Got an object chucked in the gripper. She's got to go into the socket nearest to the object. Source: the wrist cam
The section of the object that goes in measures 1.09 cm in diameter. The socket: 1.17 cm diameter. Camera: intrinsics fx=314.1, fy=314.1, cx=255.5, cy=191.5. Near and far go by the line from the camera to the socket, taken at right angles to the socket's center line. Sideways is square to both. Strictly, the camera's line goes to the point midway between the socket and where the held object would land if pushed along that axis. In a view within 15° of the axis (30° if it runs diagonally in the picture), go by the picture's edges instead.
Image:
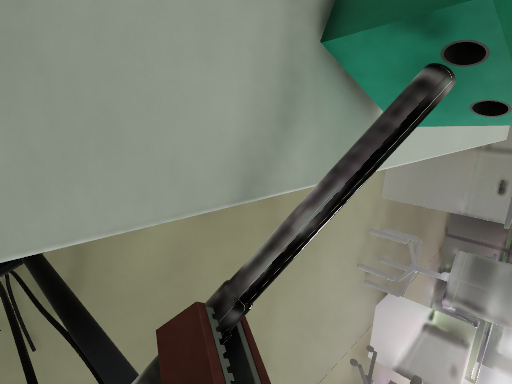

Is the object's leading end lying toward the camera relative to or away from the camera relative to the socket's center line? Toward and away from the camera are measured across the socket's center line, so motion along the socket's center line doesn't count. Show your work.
Leading end at (442, 73), socket at (464, 54)
Gap along the axis ≈ 10.6 mm
Pushed straight in, it lands at (452, 43)
Its miss has a component of 10.3 px toward the camera
Scale that way ≈ 2.12 px/mm
Offset = 10.3 / 2.12 = 4.9 mm
So: Toward
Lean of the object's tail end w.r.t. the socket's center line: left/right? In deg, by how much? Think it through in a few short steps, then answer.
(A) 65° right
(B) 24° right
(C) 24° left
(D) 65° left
Leading end at (442, 73)
50 mm back along its center line: (333, 191)
If it were straight, that would be at (394, 223)
The difference has a component of 68.6 px left
At about 3.37 px/mm, that's 68.6 / 3.37 = 20.4 mm
Its tail end leans asin(20.4 / 50) = 24° that way, so its leading end points right
So: C
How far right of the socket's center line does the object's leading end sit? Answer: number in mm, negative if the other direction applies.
-4.3
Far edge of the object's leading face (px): (440, 82)
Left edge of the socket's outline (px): (443, 52)
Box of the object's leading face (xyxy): [427, 60, 458, 85]
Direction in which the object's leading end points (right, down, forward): [0.66, -0.74, -0.09]
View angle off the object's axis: 61°
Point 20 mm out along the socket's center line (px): (446, 109)
